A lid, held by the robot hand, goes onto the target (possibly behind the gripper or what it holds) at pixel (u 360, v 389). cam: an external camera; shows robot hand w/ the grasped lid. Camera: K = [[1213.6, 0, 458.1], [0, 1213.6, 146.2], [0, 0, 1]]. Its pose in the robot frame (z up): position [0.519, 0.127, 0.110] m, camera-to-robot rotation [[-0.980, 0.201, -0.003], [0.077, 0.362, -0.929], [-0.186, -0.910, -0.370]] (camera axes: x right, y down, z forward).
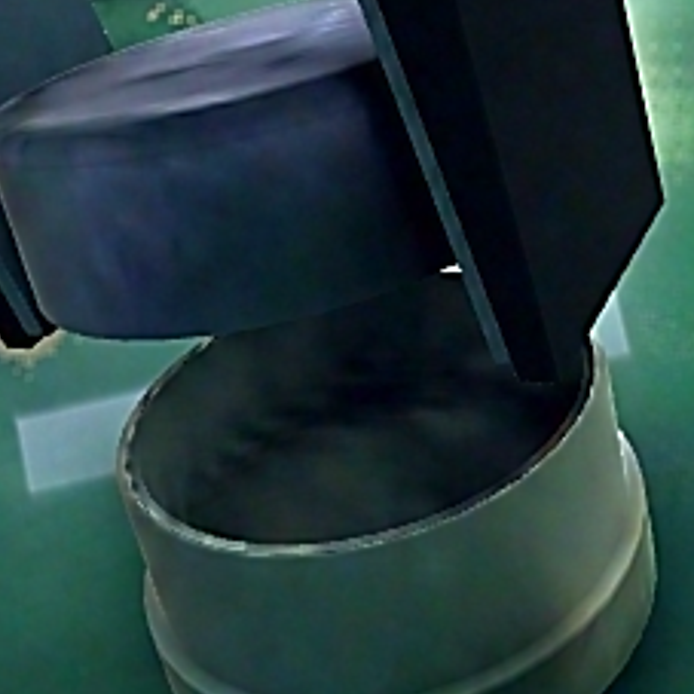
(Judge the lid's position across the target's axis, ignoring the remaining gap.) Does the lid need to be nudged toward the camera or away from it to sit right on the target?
Toward it
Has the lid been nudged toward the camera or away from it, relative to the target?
Away from it
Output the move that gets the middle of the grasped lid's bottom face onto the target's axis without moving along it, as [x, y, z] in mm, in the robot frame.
[-0.9, 3.9, 0.0]
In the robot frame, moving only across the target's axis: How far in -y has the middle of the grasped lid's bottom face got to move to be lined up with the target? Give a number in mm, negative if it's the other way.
-3.9
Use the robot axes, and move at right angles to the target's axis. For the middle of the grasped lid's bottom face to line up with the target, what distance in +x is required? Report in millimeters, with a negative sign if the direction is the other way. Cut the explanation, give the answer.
-0.9
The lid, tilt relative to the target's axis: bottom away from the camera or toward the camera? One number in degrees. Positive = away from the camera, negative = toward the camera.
-6
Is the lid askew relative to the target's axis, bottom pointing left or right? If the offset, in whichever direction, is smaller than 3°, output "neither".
neither
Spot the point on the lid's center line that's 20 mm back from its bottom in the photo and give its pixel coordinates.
(265, 44)
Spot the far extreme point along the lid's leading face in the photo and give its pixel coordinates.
(296, 148)
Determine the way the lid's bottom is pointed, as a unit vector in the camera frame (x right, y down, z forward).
[0.22, 0.94, 0.27]
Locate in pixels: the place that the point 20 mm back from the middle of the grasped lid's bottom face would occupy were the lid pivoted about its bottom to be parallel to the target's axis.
(269, 47)
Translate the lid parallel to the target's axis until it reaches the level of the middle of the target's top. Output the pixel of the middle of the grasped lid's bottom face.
(353, 372)
